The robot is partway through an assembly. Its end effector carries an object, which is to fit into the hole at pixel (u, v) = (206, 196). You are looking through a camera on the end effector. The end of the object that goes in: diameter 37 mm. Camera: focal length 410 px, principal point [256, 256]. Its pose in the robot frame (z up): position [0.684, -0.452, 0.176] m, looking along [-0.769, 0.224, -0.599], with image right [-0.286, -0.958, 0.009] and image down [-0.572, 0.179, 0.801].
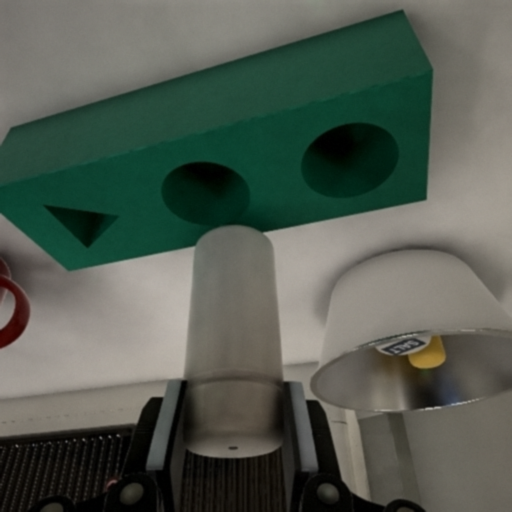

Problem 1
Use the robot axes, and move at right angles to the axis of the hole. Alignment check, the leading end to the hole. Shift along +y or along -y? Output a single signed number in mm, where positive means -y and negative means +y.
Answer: -5
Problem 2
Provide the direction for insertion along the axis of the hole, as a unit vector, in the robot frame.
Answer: [0.00, 0.00, -1.00]
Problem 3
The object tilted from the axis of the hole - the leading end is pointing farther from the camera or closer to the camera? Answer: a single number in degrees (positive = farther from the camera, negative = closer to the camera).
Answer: 2.0
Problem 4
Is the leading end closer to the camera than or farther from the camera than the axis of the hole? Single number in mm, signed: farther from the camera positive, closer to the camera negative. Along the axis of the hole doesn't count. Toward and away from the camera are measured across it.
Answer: 20
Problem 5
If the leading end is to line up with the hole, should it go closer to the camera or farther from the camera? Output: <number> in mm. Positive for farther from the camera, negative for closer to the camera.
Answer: -20
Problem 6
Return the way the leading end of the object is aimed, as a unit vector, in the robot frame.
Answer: [-0.03, 0.02, -1.00]
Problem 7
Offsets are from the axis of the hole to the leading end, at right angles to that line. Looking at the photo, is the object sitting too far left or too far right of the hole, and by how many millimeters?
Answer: Too far right, 14 mm
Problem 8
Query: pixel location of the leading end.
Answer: [234, 249]
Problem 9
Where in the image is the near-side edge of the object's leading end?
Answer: [237, 222]
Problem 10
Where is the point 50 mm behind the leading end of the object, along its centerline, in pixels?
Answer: [233, 348]
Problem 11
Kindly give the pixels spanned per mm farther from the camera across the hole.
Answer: 1.6
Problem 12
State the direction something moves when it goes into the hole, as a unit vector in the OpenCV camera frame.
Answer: [-0.01, -0.80, 0.60]
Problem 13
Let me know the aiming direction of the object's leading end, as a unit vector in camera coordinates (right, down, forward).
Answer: [-0.02, -0.78, 0.63]
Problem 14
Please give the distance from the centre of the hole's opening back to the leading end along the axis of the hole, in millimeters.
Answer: 13 mm
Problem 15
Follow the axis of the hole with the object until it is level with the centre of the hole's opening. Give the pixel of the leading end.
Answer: [235, 228]
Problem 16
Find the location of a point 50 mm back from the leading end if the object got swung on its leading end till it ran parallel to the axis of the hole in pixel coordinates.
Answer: [232, 350]
